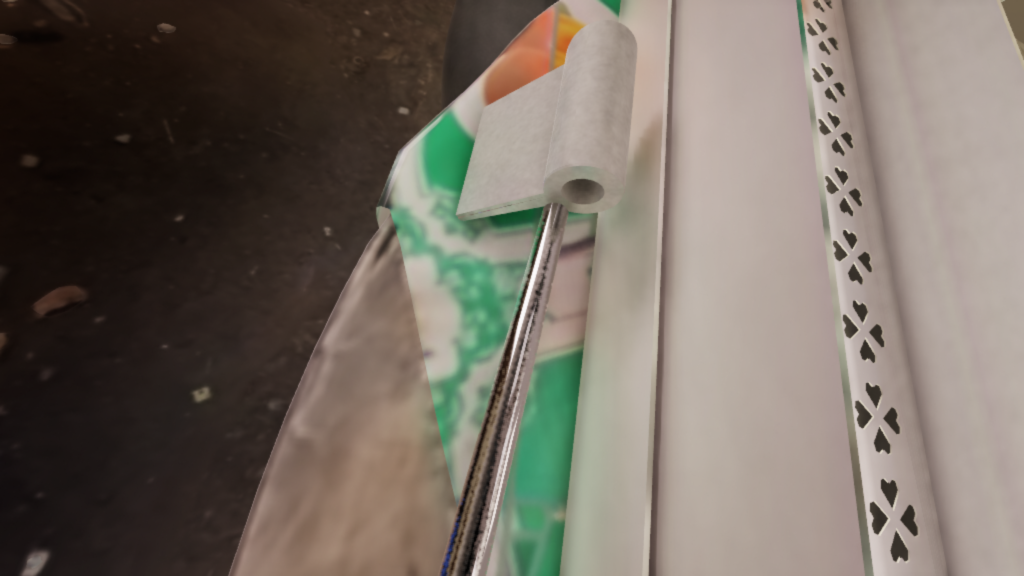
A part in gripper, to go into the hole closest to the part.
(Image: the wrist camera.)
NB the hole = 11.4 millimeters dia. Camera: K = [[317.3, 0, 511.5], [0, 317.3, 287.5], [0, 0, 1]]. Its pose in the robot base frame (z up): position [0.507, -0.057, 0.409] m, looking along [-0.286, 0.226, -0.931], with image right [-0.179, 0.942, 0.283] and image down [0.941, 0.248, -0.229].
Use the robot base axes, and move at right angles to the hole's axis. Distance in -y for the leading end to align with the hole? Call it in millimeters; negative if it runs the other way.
-3.3

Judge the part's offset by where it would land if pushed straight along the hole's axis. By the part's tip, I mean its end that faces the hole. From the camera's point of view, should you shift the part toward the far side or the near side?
The near side

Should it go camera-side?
Yes.

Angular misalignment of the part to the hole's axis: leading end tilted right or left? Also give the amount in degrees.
3° right

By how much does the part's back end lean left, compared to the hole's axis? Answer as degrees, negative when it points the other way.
+3
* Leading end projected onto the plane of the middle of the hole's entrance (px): (556, 205)
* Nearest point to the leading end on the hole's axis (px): (581, 200)
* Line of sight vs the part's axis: 45°
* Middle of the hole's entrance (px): (582, 192)
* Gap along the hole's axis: 2.5 mm
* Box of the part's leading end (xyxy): [542, 202, 568, 221]

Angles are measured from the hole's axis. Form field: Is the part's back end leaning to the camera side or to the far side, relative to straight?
The back end leans 14° to the camera side.

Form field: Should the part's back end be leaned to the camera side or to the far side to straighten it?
The back end should be leaned 14° to the far side.

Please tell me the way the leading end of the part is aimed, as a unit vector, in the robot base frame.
[-0.97, 0.14, -0.20]

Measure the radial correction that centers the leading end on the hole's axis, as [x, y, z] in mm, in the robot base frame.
[0.0, 3.3, 9.4]

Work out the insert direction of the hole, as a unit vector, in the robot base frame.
[-1.00, 0.00, 0.00]
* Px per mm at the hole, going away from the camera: 2.2
